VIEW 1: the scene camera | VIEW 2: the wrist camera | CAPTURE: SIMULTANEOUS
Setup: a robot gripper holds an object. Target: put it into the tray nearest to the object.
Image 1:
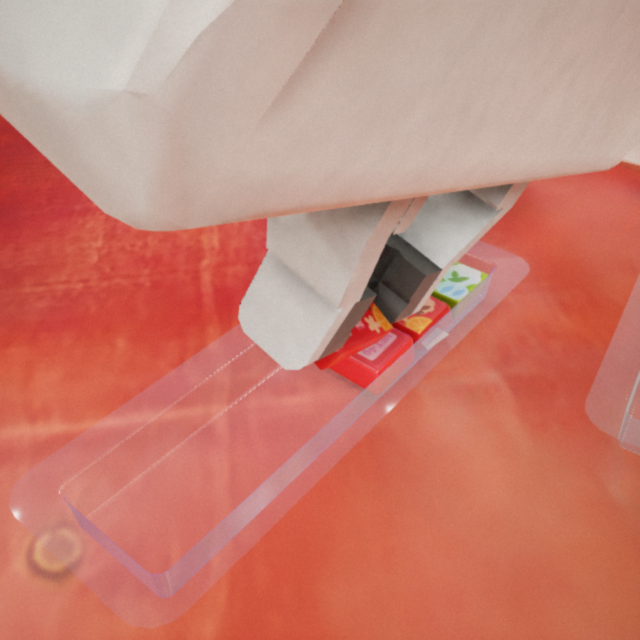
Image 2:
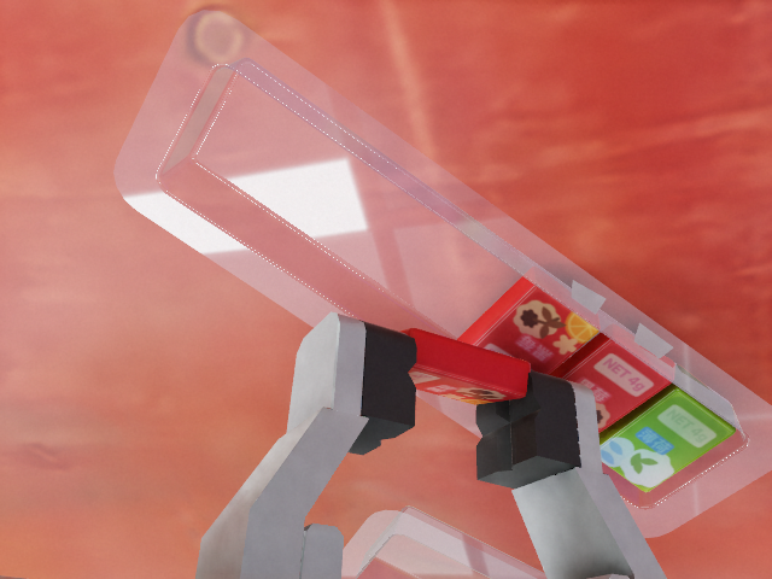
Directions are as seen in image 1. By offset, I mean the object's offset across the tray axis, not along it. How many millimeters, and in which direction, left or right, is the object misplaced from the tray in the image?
1.8 mm, right
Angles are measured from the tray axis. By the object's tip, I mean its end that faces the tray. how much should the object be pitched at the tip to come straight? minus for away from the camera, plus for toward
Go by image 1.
+3°
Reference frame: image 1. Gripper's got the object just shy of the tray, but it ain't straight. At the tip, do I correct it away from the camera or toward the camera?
Toward
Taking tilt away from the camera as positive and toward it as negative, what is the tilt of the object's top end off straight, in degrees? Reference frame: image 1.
-3°
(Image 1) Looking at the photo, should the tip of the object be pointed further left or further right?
It should be pointed further right.
